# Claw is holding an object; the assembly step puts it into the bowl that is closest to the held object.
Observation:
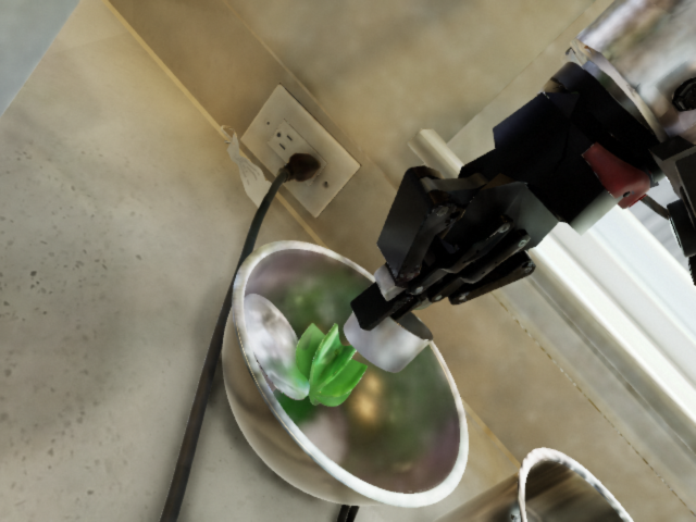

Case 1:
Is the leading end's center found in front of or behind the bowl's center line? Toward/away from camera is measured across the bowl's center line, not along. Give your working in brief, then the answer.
Leading end at (371, 349), bowl at (363, 353)
Gap along the axis ≈ 8.3 mm
Pushed straight in, it lands at (362, 356)
Its miss has a component of 1.7 px toward the viewer
Scale that way ≈ 0.81 px/mm
Offset = 1.7 / 0.81 = 2.1 mm
=> In front
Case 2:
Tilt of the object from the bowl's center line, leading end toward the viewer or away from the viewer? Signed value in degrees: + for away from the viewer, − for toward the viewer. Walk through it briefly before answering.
If it were straight, the object would be seen about 59° from end-on
It's seen about 72° from end-on
Its rear end leans 72 - 59 = 13° away from the viewer, so its leading end points toward the viewer
=> -13
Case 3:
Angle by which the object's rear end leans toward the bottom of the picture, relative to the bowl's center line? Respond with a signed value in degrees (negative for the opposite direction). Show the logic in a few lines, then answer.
Leading end at (371, 349)
20 mm back along its center line: (389, 325)
If it were straight, that would be at (391, 331)
The difference has a component of 6.3 px toward the top of the picture
At about 1.58 px/mm, that's 6.3 / 1.58 = 4.0 mm
Its rear end leans asin(4.0 / 20) = 12° that way, so its leading end points toward the bottom of the picture
=> -12
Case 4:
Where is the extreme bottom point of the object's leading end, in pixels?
(399, 372)
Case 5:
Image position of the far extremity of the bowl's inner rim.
(409, 315)
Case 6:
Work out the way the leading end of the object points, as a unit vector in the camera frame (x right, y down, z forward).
[-0.59, 0.79, 0.20]
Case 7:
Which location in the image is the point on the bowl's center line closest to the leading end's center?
(371, 347)
